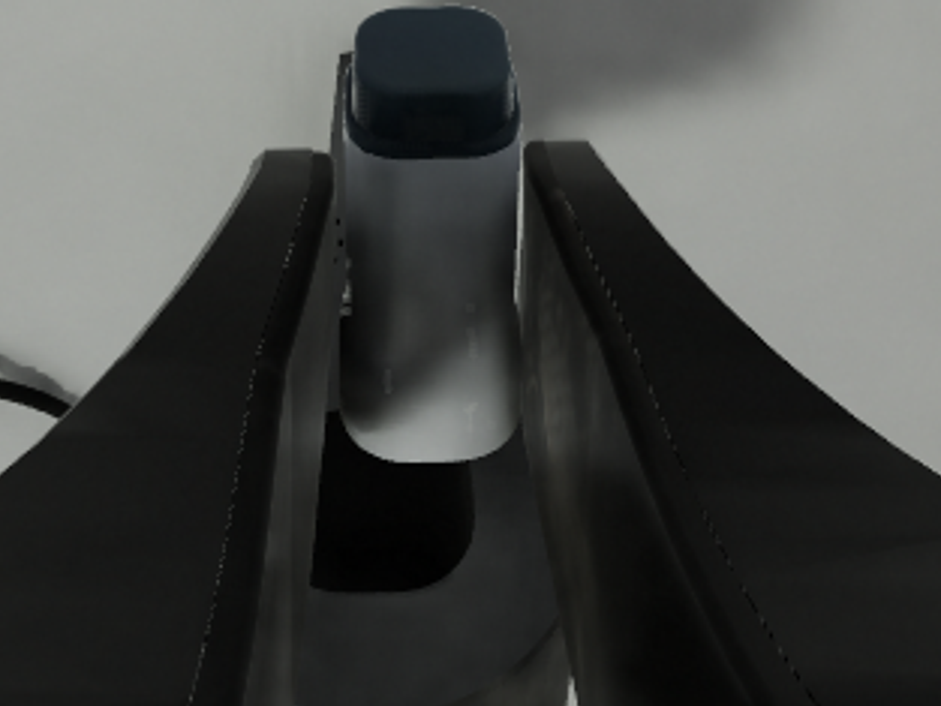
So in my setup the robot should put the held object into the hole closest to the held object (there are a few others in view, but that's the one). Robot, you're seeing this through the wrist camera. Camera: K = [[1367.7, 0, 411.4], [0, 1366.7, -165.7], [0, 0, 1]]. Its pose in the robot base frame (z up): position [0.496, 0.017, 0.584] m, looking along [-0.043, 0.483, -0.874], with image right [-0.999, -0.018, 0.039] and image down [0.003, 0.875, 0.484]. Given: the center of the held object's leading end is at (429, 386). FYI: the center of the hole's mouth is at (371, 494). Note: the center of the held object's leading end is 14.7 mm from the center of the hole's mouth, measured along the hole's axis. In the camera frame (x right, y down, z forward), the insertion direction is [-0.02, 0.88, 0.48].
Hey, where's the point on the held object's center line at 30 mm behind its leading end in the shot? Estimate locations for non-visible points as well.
(431, 109)
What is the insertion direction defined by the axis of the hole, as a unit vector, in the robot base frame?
[0.00, 1.00, 0.00]
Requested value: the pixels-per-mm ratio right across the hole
10.9
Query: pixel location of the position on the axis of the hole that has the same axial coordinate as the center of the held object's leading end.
(371, 385)
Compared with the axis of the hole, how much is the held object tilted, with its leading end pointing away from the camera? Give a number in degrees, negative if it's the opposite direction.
-2
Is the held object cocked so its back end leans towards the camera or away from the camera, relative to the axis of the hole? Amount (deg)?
Away, 2°
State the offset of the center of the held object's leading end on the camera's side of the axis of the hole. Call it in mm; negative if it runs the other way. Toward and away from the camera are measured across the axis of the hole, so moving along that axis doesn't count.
-0.1
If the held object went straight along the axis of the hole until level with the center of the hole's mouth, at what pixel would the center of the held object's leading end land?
(425, 494)
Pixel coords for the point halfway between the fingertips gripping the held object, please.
(424, 229)
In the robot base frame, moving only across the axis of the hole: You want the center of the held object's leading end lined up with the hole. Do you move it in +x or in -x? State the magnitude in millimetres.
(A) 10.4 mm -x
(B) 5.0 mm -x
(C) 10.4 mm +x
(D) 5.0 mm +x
D
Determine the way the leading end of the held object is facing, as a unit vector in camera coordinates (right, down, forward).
[0.00, 0.89, 0.45]
